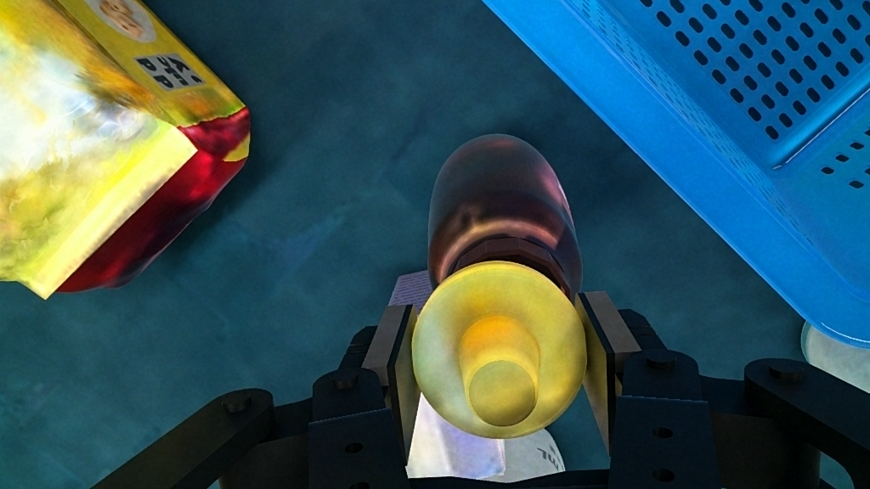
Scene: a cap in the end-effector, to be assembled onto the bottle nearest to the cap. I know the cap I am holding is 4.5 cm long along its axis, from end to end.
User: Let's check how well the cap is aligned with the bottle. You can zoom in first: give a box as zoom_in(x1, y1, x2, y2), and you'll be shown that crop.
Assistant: zoom_in(340, 119, 710, 489)
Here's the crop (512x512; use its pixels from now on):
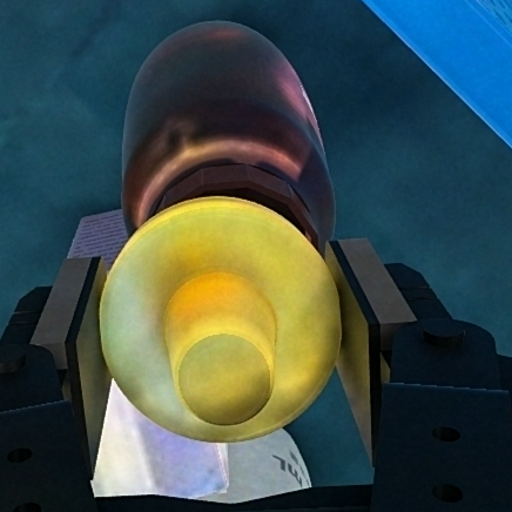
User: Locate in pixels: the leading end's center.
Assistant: (217,306)
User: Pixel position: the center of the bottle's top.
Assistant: (233,263)
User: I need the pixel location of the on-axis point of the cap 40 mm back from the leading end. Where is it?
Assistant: (223,369)
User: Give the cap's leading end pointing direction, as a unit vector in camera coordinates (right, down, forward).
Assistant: [0.08, -0.06, 1.00]
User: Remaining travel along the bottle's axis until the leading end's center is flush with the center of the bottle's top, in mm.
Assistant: 14.8 mm
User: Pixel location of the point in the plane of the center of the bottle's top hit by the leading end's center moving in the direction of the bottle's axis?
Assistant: (216,273)
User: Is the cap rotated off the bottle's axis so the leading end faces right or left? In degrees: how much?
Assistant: Left, 0.9°
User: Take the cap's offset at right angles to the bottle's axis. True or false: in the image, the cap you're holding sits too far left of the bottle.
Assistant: True
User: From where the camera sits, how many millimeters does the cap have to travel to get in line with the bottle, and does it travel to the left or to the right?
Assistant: 3.4 mm, to the right
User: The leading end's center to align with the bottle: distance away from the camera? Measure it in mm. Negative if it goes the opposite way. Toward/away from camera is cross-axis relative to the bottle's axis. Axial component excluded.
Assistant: -2.0
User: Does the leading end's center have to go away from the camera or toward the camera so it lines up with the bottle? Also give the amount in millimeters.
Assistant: Toward, 2.0 mm
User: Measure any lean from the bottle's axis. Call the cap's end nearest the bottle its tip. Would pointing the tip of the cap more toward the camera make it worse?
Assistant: No
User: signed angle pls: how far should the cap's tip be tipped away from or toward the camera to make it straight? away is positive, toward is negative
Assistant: -14.0°
